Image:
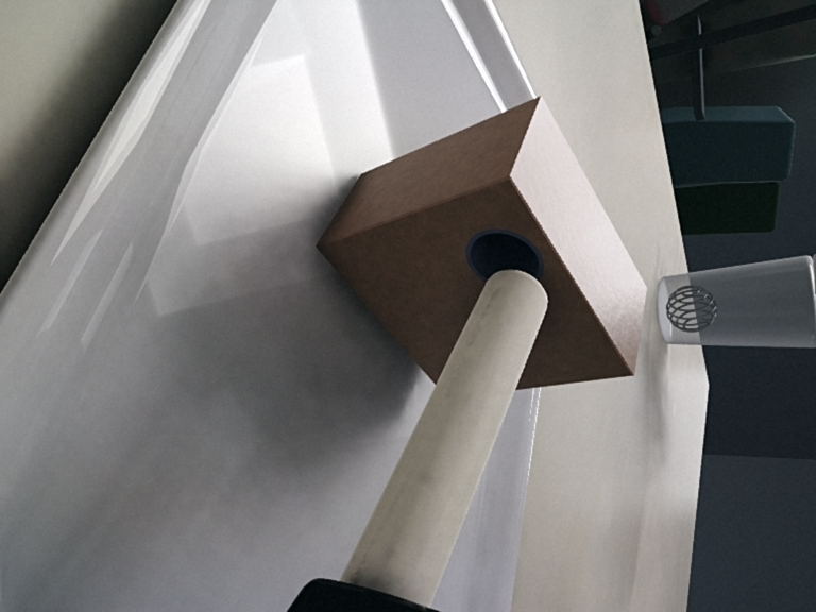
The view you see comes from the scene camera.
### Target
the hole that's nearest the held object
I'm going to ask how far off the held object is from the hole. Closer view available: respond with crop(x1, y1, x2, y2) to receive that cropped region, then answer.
crop(370, 130, 690, 450)
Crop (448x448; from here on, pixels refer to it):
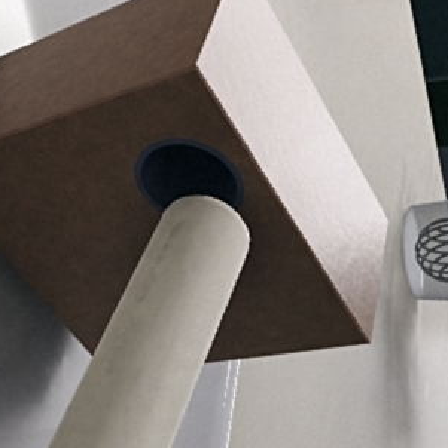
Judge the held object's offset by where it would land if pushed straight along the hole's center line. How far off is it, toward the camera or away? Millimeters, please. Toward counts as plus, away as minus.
-1 mm
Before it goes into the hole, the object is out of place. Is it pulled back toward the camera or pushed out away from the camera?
Pushed out
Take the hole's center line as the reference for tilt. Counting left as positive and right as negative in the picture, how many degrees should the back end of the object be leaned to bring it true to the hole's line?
-4.4°
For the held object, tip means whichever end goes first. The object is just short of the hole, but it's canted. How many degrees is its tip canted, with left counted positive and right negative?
-4.4°
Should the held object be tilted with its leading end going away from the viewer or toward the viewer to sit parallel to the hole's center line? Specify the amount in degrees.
toward, 0.9°
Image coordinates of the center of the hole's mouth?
(188, 183)
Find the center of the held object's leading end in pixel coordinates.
(209, 223)
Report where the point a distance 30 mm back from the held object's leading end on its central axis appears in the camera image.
(144, 369)
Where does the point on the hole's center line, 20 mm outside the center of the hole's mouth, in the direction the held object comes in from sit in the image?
(156, 274)
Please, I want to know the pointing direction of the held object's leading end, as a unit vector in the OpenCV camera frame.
[0.40, -0.68, 0.62]
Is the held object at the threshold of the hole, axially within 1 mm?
no
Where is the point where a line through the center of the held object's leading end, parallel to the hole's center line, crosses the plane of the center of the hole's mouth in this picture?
(217, 197)
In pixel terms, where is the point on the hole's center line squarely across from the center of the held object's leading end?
(179, 208)
